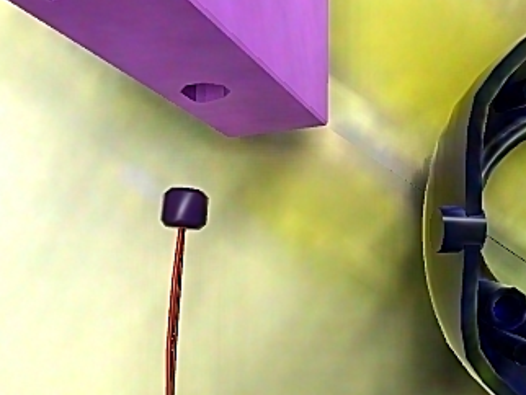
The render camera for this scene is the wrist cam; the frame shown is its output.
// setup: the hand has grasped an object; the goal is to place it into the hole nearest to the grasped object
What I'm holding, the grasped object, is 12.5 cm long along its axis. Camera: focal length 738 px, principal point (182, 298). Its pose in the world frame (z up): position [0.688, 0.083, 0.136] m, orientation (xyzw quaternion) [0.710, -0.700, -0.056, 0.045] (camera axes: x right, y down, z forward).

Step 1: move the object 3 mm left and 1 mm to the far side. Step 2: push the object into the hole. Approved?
Not yet. That move goes the wrong way. Swing the object's back end 3° right and 4° to the near side, pivoting on its leading end. Move the object 3 mm right and 1 mm to the far side. Then guide it straight in.
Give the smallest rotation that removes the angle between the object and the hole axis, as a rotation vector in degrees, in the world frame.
[1, 4, 3]
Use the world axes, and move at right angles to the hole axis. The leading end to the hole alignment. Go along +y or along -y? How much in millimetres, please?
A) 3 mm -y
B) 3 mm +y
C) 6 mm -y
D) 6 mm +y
A
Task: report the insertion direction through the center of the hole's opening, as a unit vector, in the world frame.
[0.98, 0.00, -0.20]
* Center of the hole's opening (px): (206, 92)
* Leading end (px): (185, 189)
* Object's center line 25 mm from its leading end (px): (172, 371)
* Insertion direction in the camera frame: [0.02, -1.00, 0.06]
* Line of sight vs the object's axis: 82°
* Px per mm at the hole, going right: 7.2
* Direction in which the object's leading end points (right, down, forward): [0.07, -1.00, 0.00]
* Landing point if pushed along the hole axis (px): (186, 90)
